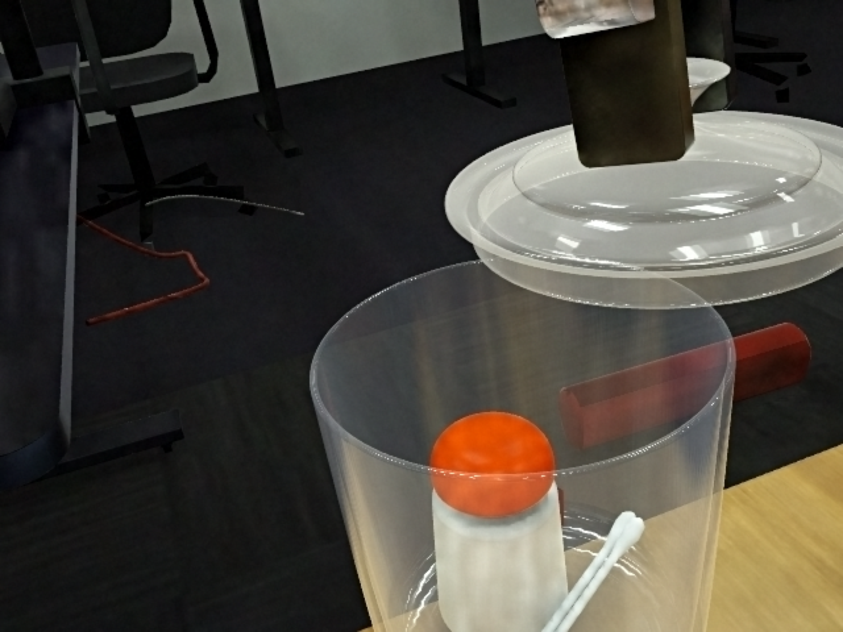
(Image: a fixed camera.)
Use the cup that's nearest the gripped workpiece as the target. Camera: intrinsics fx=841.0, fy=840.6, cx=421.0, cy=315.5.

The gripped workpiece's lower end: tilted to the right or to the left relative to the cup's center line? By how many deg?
1° right
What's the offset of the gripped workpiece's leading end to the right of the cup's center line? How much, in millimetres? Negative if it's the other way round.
31.9
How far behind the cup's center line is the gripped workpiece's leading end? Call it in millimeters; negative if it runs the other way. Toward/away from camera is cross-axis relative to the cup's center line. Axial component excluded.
23.1
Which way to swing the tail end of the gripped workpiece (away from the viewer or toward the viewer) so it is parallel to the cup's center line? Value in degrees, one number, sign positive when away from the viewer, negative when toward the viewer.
-1
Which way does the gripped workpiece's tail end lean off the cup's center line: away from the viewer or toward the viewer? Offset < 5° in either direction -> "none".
none
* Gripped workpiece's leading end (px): (660, 221)
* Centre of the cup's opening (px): (514, 343)
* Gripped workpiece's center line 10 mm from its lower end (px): (659, 178)
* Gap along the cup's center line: 16.8 mm
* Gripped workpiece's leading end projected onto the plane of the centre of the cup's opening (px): (659, 288)
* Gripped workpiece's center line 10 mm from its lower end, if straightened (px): (660, 178)
